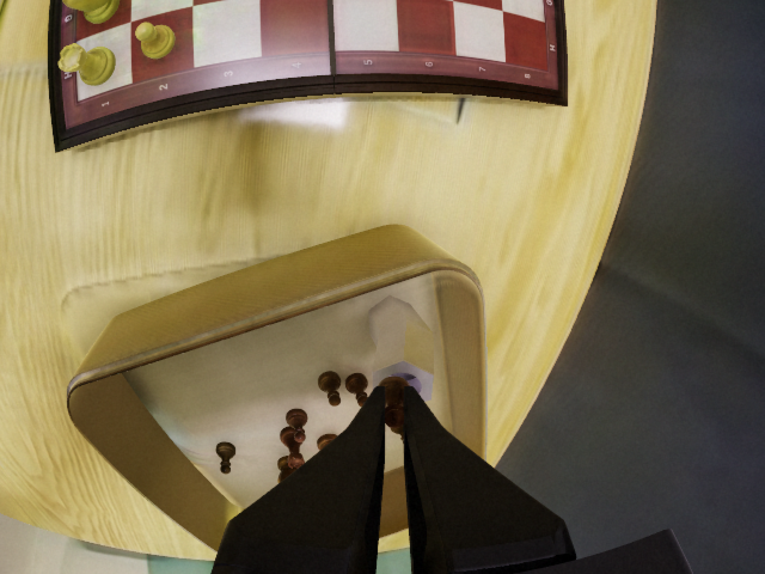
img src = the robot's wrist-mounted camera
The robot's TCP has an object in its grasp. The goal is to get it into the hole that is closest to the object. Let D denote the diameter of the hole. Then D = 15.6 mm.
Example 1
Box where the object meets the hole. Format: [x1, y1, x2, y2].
[320, 310, 500, 490]
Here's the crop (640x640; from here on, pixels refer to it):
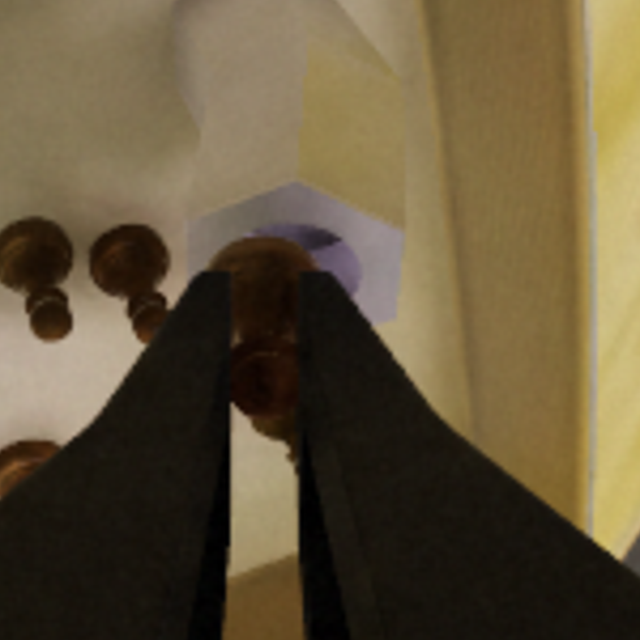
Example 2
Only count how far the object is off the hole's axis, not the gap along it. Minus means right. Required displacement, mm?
-3.1 mm
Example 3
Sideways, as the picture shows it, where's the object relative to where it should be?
Too far left
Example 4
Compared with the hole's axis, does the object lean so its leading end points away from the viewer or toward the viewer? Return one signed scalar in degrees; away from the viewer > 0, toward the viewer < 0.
12
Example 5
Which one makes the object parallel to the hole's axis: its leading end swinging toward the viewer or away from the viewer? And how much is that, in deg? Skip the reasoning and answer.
Toward, 12°
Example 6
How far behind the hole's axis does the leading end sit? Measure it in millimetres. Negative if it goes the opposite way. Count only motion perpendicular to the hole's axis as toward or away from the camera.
-7.8
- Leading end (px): (263, 286)
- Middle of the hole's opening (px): (293, 273)
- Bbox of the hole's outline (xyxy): [225, 223, 361, 319]
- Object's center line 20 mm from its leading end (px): (262, 403)
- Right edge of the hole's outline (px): (361, 278)
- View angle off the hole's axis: 44°
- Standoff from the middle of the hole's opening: 10.5 mm
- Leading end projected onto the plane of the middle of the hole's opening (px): (270, 220)
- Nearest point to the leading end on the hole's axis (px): (287, 339)
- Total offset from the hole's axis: 8.4 mm
